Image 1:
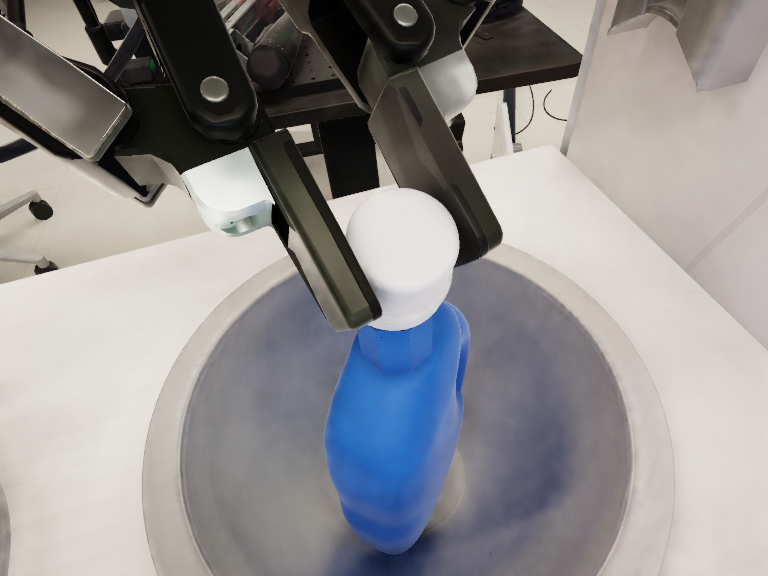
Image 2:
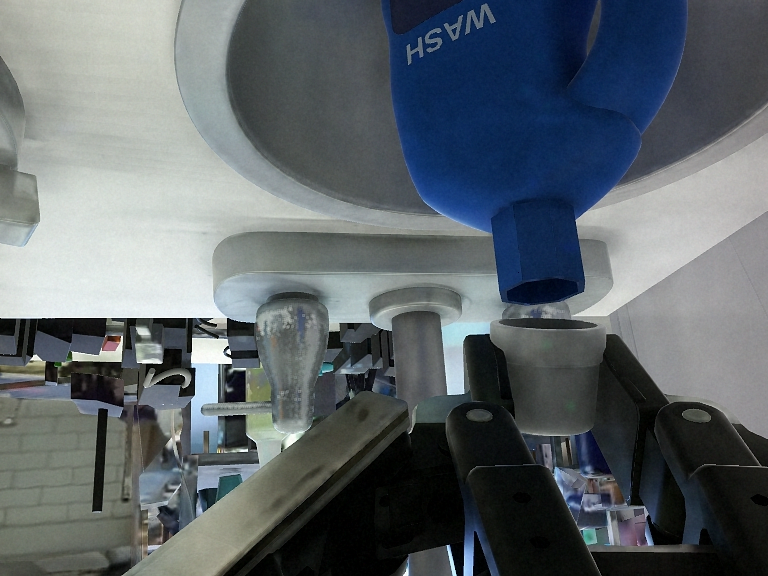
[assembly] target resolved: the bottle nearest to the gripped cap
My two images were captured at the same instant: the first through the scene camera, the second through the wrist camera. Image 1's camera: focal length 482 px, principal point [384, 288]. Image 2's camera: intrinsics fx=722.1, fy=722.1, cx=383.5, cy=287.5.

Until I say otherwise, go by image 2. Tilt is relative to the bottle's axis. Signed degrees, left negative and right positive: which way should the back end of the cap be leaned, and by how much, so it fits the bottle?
+9.5°
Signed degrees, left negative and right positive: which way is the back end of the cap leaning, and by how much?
-9.5°
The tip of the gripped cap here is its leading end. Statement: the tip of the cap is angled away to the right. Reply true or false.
true
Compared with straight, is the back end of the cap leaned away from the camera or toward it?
Away from the camera
